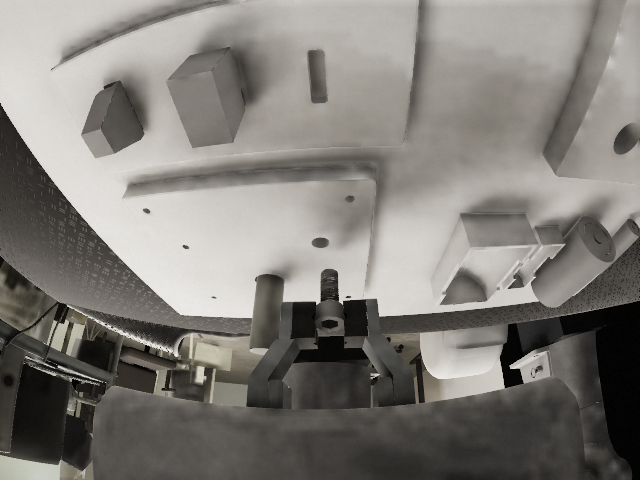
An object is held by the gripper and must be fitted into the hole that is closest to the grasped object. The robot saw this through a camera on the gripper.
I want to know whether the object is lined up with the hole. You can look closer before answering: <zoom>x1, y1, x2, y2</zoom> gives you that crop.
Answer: <zoom>260, 220, 390, 350</zoom>
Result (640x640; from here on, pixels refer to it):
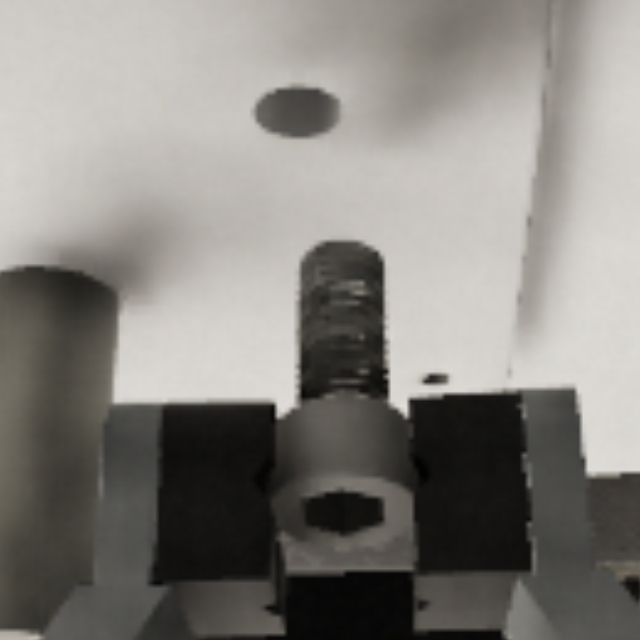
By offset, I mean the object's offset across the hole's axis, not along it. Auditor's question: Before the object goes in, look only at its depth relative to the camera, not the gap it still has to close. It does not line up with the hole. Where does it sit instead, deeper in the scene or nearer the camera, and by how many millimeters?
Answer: Deeper in the scene, 11 mm
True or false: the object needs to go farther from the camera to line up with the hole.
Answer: False
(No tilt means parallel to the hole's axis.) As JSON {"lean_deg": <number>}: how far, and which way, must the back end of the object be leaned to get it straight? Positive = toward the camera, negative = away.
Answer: {"lean_deg": -12}
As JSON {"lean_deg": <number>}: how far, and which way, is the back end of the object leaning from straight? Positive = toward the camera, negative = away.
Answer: {"lean_deg": 12}
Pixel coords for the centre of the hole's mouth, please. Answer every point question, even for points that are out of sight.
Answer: [298, 113]
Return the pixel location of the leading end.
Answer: [341, 263]
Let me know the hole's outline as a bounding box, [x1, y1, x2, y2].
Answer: [254, 87, 343, 138]
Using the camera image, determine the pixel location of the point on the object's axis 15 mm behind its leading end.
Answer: [342, 388]
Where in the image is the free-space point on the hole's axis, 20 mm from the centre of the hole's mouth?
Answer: [296, 301]
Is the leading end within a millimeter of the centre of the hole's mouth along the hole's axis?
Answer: no
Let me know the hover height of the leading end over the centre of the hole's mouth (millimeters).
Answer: 10 mm
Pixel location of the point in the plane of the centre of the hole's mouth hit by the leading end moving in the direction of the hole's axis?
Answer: [340, 175]
